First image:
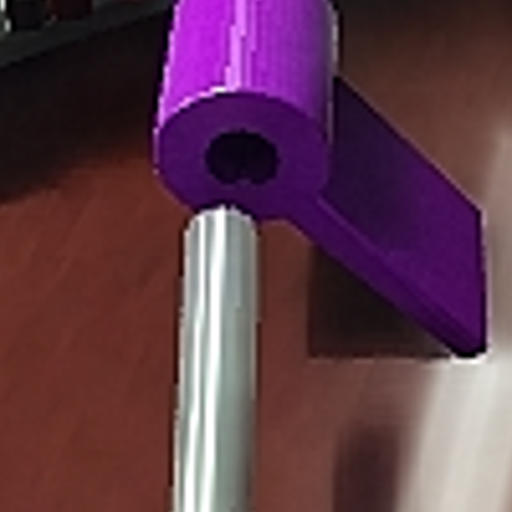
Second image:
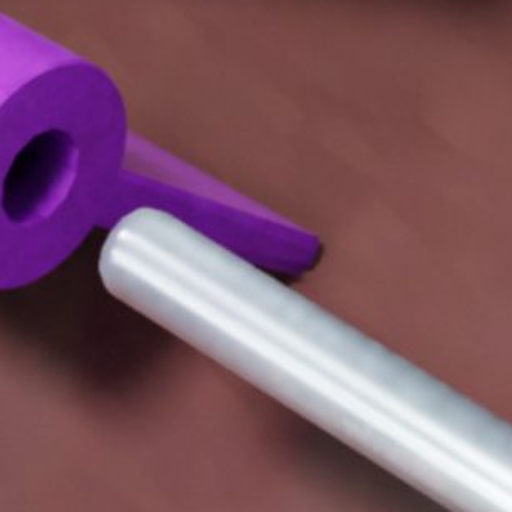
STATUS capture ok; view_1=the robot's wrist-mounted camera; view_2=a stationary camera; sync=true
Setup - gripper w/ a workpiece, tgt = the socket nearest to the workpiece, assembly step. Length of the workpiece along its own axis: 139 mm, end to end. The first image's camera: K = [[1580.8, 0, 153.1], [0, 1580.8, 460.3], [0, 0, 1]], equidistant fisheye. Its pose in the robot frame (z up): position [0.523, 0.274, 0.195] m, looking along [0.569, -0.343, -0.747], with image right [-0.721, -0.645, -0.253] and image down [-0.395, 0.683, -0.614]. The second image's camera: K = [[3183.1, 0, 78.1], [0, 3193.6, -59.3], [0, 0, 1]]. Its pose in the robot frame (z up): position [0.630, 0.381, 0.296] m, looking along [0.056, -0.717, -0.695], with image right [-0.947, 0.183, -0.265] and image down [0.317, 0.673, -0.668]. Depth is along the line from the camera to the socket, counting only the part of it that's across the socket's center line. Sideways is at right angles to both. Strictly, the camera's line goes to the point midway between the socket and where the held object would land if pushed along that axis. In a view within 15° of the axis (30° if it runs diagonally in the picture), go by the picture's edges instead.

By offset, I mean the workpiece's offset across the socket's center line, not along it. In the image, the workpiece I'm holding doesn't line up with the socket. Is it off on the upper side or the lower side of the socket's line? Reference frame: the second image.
lower
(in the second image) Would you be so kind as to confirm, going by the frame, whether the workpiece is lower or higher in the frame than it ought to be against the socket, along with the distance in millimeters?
Lower, 1 mm
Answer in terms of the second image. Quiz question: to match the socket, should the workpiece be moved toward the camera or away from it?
Away from it
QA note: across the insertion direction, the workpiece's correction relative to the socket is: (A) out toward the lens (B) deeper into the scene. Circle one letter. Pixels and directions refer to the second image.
B
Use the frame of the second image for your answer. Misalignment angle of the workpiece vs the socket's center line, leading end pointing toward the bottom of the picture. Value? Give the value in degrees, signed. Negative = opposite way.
-1.2
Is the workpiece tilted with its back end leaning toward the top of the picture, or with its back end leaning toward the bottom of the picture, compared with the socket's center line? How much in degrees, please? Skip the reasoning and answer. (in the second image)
1.2° down
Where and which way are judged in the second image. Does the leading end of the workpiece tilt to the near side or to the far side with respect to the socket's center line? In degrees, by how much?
6.6° to the near side
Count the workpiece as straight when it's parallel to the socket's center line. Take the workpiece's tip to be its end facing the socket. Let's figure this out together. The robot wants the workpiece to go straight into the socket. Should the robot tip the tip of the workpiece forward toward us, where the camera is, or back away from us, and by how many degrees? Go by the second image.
Back away from us, 6.6 degrees.
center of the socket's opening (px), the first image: [242, 159]
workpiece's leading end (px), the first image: [222, 221]
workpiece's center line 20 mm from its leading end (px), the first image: [218, 336]
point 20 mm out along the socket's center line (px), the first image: [232, 255]
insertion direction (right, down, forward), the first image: [0.10, -0.79, 0.61]
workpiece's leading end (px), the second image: [119, 240]
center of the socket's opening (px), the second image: [40, 177]
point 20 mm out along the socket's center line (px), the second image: [177, 258]
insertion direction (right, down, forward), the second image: [-0.70, -0.36, 0.61]
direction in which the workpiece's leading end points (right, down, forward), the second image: [-0.74, -0.42, 0.52]
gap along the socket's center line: 14 mm
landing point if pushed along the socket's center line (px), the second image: [27, 186]
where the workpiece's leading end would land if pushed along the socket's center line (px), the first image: [229, 158]
